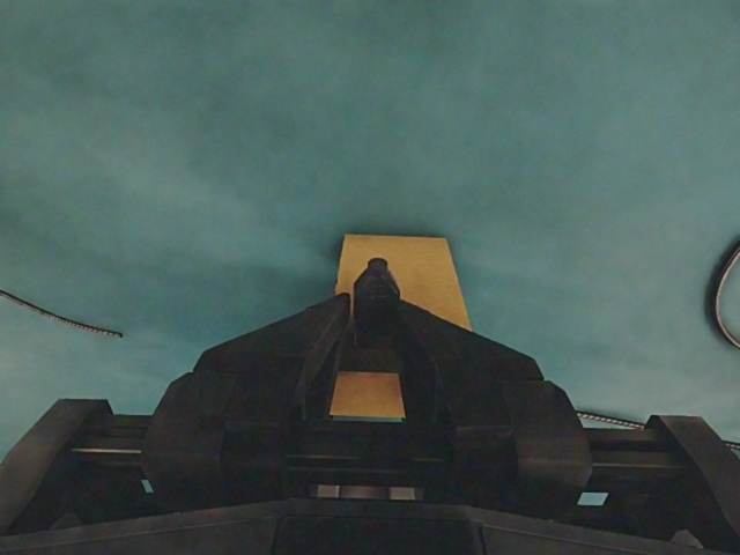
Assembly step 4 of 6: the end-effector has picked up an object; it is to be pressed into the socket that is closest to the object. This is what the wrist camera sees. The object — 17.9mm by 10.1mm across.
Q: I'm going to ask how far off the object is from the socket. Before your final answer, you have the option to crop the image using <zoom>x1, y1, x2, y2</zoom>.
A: <zoom>300, 230, 450, 380</zoom>
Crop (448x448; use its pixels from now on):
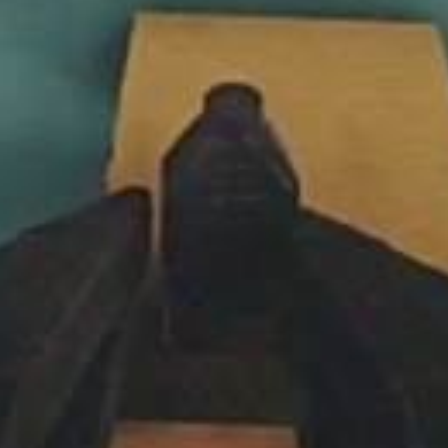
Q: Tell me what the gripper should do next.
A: Tilt the object's rear end 2 degrees farther from the camera, pivoting on its leading end. Twist it 10 degrees clockwise, as seen from its rear end. Shift the object 3.2 mm right. Then push it straight in.
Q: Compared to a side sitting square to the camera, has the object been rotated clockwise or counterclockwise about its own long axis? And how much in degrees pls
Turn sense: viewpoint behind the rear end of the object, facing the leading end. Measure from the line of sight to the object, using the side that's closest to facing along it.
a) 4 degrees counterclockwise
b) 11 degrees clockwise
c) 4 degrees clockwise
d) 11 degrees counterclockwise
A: d
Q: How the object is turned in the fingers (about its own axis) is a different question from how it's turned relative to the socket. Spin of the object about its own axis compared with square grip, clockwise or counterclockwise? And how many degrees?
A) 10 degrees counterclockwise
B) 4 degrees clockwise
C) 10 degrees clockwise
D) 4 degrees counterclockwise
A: A
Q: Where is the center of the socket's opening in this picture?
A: [245, 317]
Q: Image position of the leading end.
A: [224, 297]
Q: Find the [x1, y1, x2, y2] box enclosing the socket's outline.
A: [161, 278, 328, 360]
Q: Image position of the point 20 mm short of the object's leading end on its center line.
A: [229, 190]
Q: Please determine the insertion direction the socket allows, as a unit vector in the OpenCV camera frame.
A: [-0.03, 0.82, 0.57]
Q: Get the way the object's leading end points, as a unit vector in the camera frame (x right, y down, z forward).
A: [-0.03, 0.80, 0.60]
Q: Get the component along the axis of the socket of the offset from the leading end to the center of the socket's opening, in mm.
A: 3.6
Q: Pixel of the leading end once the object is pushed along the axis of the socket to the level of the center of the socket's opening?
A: [223, 315]
